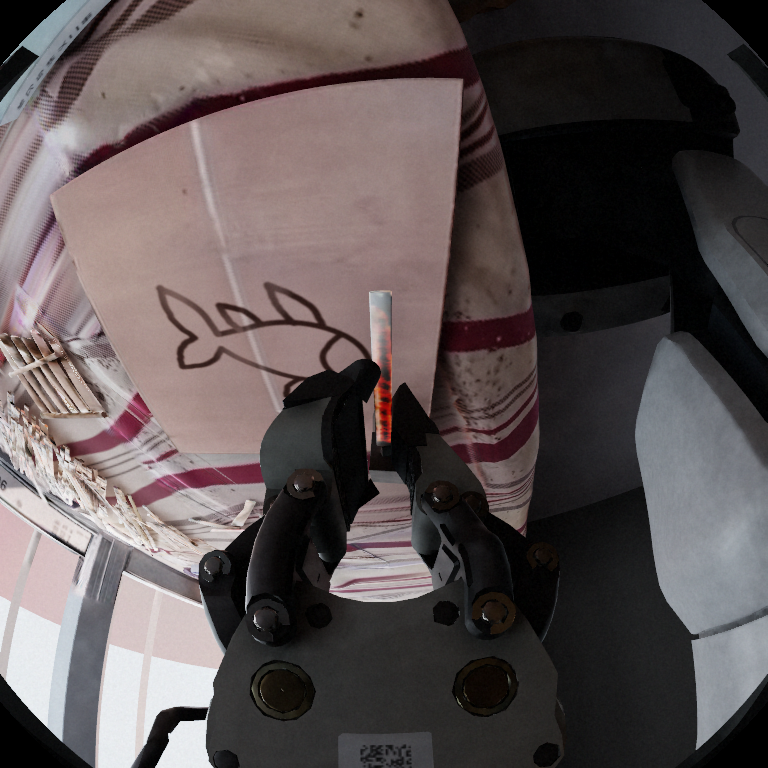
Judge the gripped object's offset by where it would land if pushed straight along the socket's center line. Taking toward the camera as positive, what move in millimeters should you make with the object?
2.4 mm
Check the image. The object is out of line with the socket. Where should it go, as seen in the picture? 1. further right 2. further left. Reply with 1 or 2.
1
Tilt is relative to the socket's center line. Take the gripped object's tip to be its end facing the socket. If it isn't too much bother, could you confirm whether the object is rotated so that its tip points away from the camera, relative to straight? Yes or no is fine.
No
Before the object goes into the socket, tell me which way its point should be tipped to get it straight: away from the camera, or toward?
Away
